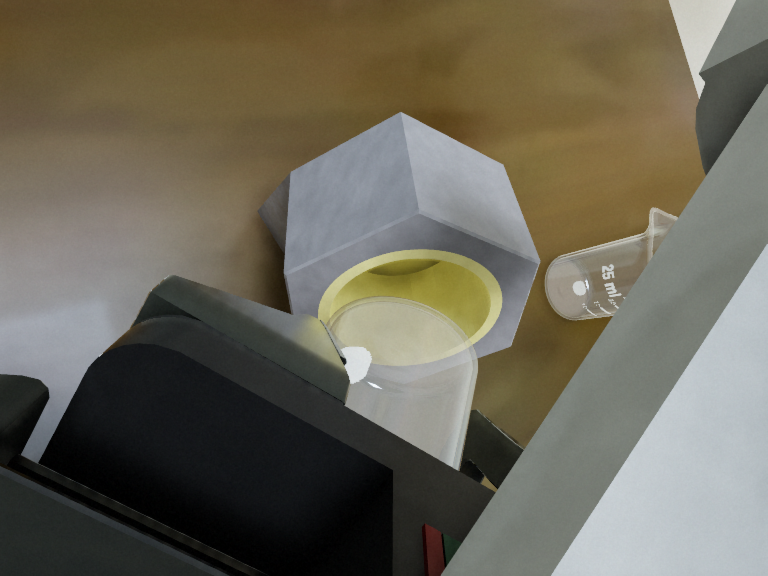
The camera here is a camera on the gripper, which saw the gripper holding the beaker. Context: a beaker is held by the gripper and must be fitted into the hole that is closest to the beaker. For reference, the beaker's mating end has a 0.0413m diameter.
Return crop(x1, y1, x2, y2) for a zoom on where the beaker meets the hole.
crop(240, 180, 540, 480)
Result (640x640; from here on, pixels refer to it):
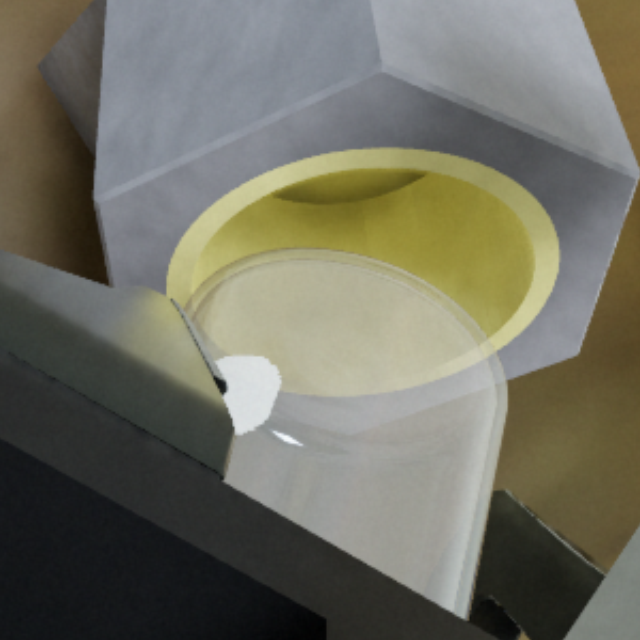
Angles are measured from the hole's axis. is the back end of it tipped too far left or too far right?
left
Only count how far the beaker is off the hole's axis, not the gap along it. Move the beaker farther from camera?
No
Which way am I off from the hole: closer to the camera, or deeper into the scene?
Deeper into the scene.
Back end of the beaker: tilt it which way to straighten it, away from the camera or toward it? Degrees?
Away from the camera, 6°
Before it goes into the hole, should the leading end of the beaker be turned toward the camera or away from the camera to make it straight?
toward
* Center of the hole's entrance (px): [363, 288]
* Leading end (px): [347, 351]
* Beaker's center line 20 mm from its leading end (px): [303, 485]
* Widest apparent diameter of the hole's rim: 346 px
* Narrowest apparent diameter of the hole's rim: 212 px
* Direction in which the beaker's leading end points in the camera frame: [0.27, -0.68, 0.68]
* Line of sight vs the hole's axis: 52 deg
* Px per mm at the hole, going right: 7.9
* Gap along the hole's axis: 7 mm
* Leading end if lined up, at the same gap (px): [370, 336]
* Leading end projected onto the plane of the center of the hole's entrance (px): [341, 303]
